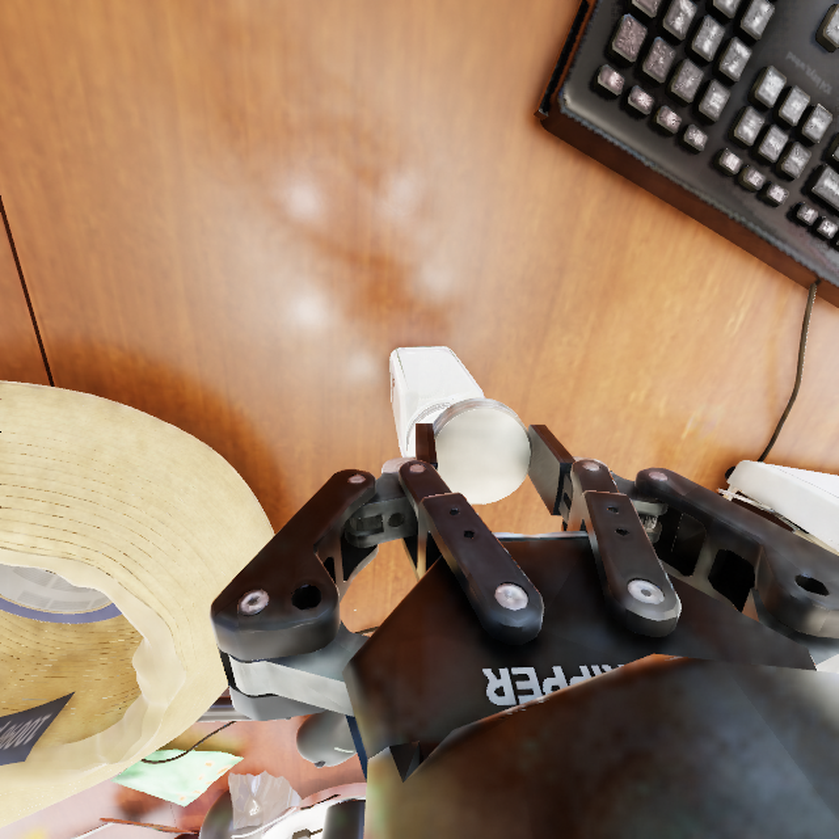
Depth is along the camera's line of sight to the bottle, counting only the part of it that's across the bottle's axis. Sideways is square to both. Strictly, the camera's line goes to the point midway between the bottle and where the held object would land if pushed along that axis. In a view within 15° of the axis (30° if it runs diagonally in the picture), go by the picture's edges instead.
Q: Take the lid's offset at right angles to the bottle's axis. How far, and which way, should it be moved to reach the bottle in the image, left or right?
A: 10 mm left

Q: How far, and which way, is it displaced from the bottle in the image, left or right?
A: 10 mm right

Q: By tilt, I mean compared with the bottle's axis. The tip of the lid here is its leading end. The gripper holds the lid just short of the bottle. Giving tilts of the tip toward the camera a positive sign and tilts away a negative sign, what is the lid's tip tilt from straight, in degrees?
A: -12.1°

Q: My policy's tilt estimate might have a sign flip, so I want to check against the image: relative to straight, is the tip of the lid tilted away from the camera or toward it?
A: The tip is tilted away from the camera.

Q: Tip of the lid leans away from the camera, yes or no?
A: Yes
